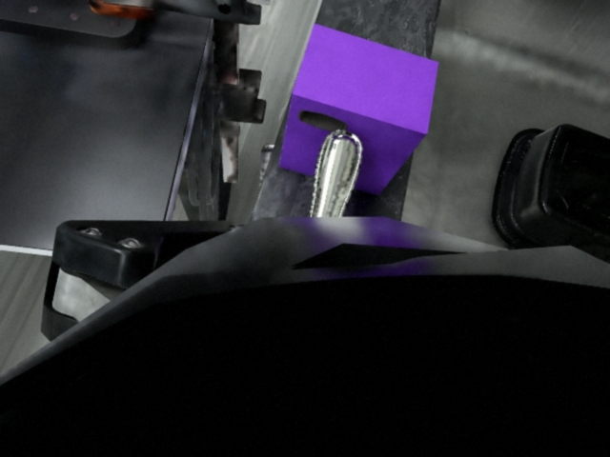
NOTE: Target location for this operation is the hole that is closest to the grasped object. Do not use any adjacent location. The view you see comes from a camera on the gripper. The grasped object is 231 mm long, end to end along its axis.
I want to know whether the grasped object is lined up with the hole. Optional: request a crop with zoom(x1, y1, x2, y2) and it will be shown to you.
zoom(250, 100, 400, 250)
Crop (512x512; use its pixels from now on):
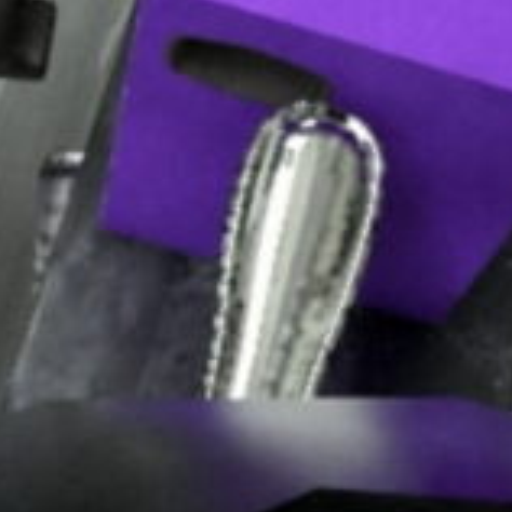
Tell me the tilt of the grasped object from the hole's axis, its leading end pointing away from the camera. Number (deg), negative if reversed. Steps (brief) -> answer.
If it were straight, the grasped object would be seen about 55° from end-on
It's seen about 62° from end-on
Its tail end leans 62 - 55 = 7° away from the camera, so its leading end points toward the camera
So: -7
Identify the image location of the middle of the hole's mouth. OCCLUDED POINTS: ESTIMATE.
[248, 74]
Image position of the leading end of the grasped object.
[328, 111]
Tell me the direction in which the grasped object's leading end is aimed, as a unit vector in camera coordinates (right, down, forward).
[0.25, -0.94, 0.23]
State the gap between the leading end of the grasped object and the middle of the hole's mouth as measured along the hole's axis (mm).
1.7 mm
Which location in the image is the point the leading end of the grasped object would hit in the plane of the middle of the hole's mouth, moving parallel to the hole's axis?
[330, 100]
